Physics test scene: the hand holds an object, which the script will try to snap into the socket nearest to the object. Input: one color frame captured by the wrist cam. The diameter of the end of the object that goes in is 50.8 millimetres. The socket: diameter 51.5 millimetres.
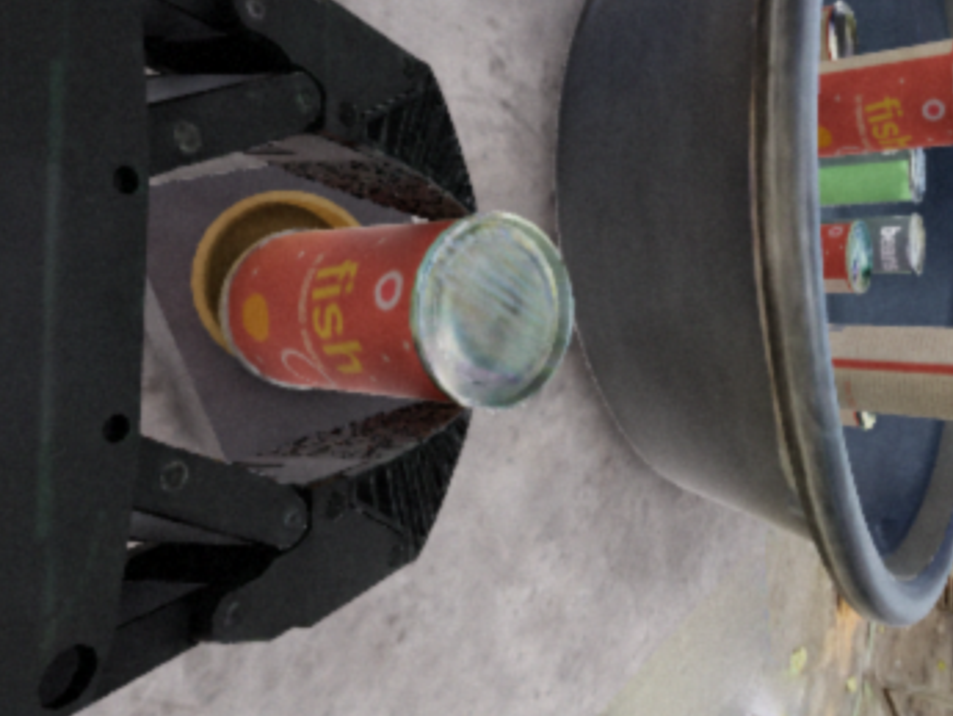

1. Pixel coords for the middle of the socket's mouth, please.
(297, 281)

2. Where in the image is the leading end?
(309, 308)

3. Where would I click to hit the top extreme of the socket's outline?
(298, 199)

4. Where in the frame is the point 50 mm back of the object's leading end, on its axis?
(410, 310)

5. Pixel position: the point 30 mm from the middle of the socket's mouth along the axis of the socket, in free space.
(356, 281)

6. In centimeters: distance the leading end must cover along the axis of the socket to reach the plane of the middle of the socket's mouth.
0.0 cm

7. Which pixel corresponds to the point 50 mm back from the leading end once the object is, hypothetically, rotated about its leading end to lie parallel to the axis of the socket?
(411, 311)

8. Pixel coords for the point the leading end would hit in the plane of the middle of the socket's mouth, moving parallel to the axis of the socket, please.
(308, 308)

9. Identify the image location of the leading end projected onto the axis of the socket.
(298, 281)

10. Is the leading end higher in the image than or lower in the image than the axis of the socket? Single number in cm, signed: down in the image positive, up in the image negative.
0.9

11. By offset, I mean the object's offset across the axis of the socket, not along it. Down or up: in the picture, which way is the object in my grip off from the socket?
down

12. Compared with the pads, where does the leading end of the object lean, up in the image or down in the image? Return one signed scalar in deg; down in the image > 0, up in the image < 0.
0

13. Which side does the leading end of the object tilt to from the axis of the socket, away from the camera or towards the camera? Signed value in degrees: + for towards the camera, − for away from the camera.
0

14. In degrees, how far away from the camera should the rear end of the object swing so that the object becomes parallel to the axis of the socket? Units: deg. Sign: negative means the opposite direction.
0

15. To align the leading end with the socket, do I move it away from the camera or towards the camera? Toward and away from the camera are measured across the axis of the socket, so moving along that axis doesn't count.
Towards

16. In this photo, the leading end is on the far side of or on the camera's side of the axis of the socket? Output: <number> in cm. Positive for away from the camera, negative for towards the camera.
0.3
